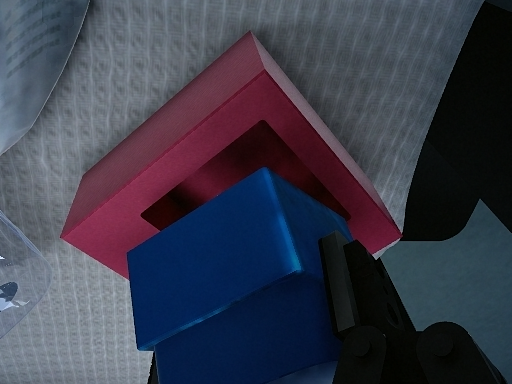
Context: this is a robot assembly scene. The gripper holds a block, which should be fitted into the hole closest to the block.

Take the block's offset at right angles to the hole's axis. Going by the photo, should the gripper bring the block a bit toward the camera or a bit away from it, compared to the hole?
A bit away from the camera, 7.1 mm.
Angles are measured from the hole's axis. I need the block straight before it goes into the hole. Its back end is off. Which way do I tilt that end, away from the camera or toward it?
Toward the camera.
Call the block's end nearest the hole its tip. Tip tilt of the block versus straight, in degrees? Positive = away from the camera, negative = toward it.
-22.2°
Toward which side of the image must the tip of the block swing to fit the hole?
Right
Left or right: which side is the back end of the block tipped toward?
Right
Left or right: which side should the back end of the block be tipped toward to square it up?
Left
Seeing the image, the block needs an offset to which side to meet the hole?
The right
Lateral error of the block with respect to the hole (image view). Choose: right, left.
Left
